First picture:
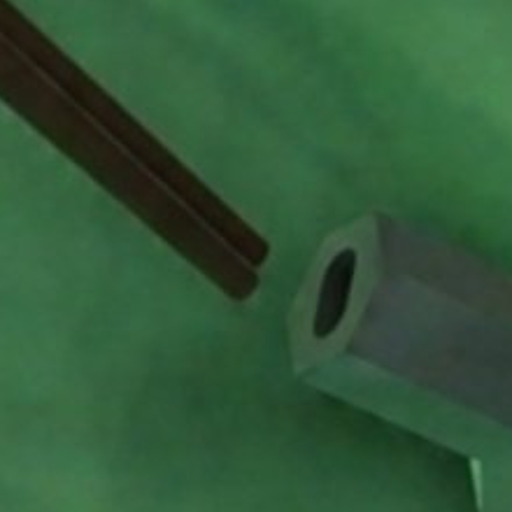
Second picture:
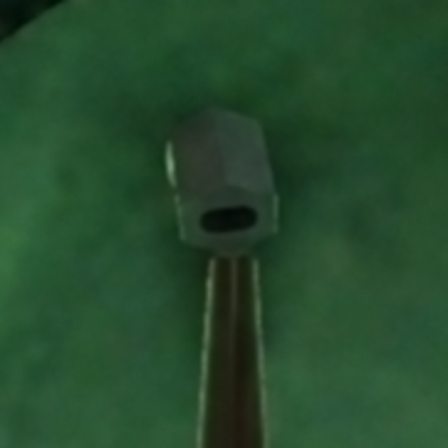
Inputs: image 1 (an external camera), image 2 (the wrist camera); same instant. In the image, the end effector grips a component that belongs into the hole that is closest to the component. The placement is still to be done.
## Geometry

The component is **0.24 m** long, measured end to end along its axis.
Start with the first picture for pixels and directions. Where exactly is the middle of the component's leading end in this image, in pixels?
(251, 272)

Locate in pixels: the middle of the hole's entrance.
(334, 293)

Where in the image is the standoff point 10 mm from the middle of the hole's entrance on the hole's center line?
(252, 254)

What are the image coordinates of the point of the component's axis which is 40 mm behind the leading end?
(3, 49)

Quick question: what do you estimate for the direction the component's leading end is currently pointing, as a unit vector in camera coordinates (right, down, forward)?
[0.60, 0.53, 0.60]

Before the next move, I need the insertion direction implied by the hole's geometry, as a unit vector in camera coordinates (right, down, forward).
[0.83, 0.38, 0.41]

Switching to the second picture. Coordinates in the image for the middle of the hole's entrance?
(228, 219)

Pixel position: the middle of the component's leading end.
(233, 263)

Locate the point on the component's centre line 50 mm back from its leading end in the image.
(232, 430)

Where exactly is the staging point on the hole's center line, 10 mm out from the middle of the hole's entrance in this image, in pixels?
(235, 257)

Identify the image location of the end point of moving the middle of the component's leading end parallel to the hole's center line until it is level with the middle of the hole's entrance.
(228, 234)

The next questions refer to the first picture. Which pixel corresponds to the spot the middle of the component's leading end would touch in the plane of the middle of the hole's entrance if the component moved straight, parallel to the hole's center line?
(315, 301)

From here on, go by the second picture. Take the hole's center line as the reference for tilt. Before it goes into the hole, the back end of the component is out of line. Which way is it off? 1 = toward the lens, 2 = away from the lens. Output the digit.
1

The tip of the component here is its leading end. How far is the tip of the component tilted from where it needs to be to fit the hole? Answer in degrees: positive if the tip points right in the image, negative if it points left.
+4°

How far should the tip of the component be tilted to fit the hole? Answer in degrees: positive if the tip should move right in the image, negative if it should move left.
-4°

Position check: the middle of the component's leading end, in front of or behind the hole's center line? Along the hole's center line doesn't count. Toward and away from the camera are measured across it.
behind
